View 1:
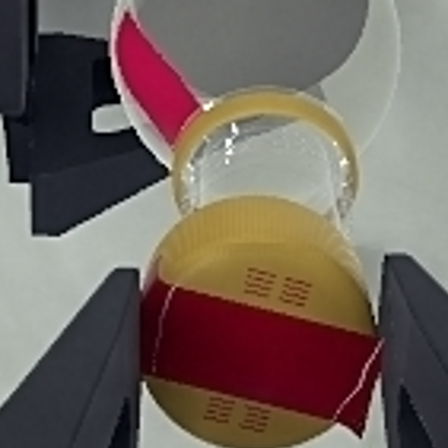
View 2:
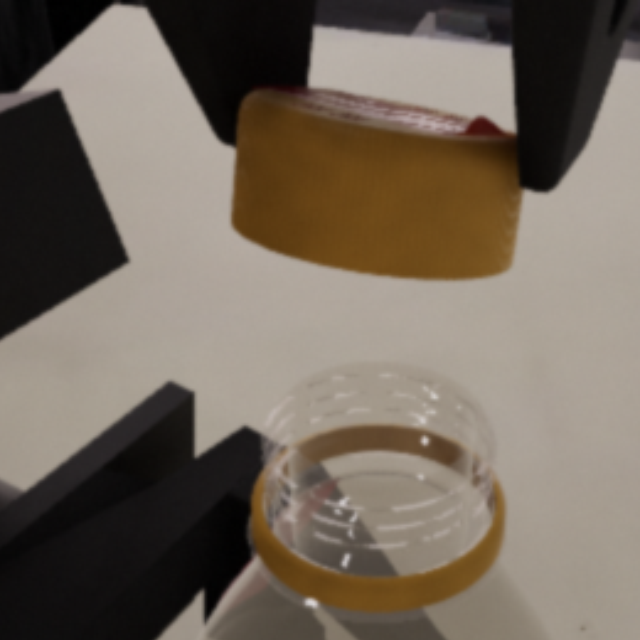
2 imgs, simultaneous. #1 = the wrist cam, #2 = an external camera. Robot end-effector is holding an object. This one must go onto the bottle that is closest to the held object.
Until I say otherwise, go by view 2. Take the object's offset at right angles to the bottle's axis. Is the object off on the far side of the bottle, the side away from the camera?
Yes

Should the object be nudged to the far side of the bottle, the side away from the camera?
No

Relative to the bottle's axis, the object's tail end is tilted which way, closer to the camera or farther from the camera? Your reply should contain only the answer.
farther

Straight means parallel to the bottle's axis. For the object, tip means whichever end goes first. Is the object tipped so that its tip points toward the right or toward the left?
Its tip points toward the left.
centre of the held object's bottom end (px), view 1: (254, 299)
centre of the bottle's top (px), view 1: (269, 230)
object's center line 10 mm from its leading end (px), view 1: (256, 339)
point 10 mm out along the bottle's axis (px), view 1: (271, 275)
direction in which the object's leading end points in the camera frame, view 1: [0.00, -0.21, 0.98]
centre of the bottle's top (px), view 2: (382, 419)
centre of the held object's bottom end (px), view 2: (375, 239)
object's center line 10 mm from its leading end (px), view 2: (386, 142)
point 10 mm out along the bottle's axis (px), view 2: (382, 345)
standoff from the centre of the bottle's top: 1.98 cm
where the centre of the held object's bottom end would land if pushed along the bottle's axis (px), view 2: (376, 391)
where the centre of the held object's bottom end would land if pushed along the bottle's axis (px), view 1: (250, 206)
